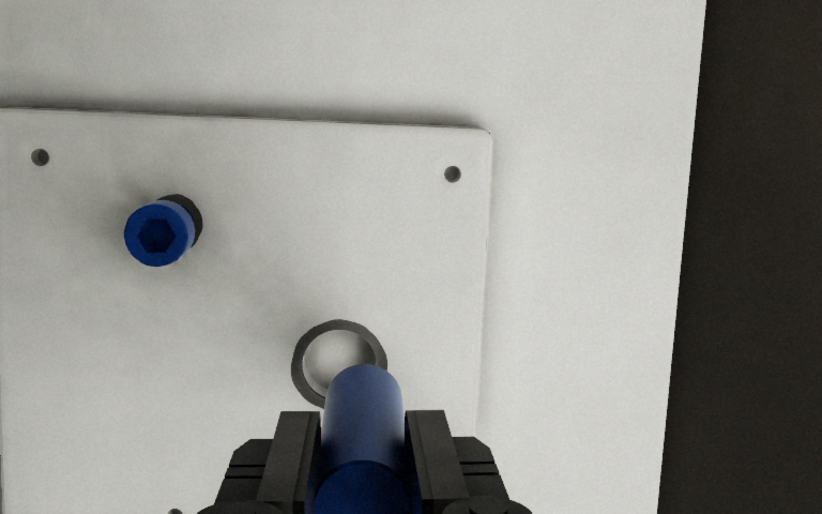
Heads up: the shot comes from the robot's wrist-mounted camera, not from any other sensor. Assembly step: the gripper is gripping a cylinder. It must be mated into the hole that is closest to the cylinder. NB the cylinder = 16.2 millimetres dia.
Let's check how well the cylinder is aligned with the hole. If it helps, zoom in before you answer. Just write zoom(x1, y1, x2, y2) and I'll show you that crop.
zoom(230, 254, 490, 514)
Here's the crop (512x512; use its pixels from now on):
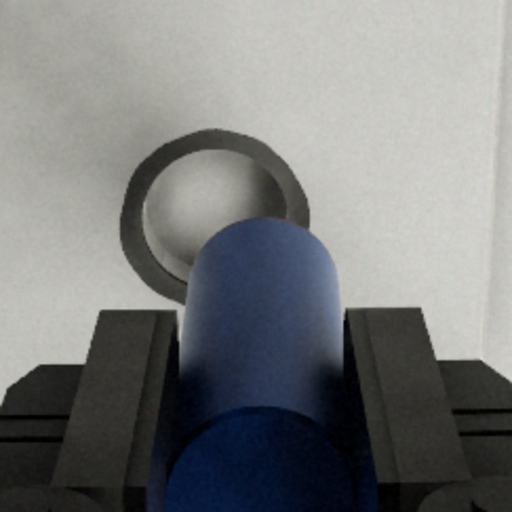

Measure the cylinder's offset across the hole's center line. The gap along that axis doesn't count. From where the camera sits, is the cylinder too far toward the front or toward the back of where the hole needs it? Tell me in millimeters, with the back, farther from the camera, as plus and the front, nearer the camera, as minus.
+2.4 mm

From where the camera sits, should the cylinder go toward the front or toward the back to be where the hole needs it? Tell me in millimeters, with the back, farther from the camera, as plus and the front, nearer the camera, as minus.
-2.4 mm

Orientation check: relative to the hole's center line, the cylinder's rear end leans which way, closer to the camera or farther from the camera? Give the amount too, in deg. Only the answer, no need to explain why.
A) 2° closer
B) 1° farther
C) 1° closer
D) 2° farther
D

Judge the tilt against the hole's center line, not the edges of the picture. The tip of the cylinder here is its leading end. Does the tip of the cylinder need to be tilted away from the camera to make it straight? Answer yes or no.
yes

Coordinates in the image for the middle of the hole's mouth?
(215, 220)

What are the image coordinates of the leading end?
(263, 287)

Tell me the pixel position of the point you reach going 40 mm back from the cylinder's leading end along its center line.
(260, 452)

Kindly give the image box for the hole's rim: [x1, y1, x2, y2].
[141, 149, 288, 290]

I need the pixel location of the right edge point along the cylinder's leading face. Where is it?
(338, 289)

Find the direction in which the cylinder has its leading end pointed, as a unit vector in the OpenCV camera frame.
[-0.04, -0.20, 0.98]

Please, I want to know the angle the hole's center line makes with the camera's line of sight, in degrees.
17°

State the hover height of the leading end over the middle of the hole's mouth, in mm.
16.2 mm

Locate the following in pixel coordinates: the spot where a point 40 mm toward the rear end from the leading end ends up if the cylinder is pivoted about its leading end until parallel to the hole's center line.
(264, 439)

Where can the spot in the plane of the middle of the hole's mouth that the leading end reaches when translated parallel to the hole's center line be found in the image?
(263, 242)
